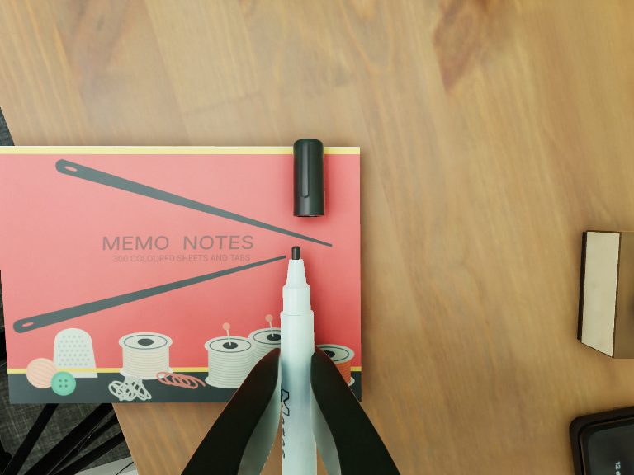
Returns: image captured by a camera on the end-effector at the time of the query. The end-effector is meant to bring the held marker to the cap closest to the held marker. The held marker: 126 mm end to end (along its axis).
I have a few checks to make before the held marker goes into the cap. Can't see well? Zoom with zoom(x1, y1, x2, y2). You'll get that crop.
zoom(230, 190, 360, 320)
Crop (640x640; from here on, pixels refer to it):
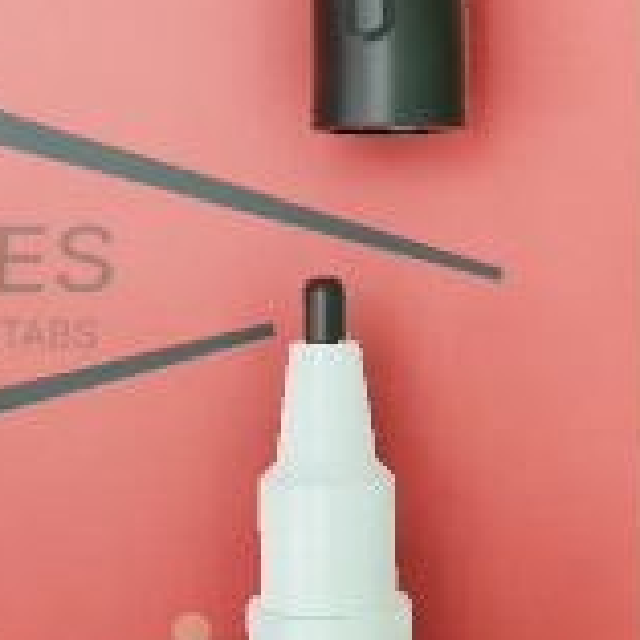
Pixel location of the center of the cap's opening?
(389, 130)
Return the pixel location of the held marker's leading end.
(323, 276)
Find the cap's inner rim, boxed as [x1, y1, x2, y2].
[326, 127, 453, 134]
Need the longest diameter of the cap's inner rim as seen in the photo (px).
127
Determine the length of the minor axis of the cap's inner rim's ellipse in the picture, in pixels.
7
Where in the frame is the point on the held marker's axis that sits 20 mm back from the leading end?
(327, 499)
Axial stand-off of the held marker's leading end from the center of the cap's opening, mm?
13.6 mm
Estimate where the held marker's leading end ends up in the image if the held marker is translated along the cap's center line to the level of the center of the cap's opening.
(322, 126)
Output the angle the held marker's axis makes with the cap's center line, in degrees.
3
